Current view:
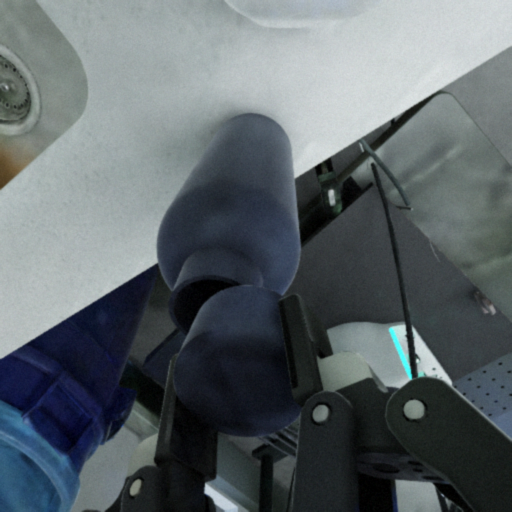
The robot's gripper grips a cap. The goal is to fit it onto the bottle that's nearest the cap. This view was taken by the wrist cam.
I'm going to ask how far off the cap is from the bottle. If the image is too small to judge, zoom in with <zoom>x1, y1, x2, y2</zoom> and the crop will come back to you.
<zoom>120, 190, 400, 470</zoom>
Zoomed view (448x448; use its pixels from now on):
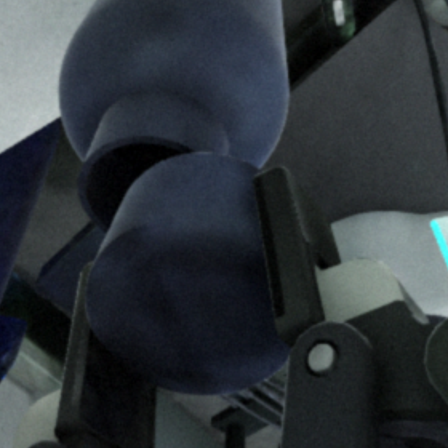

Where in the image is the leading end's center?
[208, 231]

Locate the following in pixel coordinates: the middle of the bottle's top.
[150, 196]

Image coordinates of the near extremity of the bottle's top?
[158, 136]

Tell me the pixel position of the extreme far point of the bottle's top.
[144, 248]

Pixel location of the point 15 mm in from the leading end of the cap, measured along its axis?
[200, 273]

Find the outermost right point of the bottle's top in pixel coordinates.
[224, 208]

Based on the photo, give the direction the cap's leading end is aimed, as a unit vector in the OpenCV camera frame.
[0.10, -0.38, 0.92]

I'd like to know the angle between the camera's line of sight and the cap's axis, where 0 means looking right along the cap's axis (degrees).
35

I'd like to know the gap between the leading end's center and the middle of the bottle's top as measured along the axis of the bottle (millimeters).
9.5

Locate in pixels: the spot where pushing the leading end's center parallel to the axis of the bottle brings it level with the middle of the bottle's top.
[211, 204]

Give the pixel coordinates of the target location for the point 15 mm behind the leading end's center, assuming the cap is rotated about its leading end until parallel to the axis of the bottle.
[203, 282]

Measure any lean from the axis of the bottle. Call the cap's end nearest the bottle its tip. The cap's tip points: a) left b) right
b

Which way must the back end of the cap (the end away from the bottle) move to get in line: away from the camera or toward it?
Away from the camera

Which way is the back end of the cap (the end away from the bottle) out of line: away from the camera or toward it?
Toward it

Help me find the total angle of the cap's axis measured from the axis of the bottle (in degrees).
10
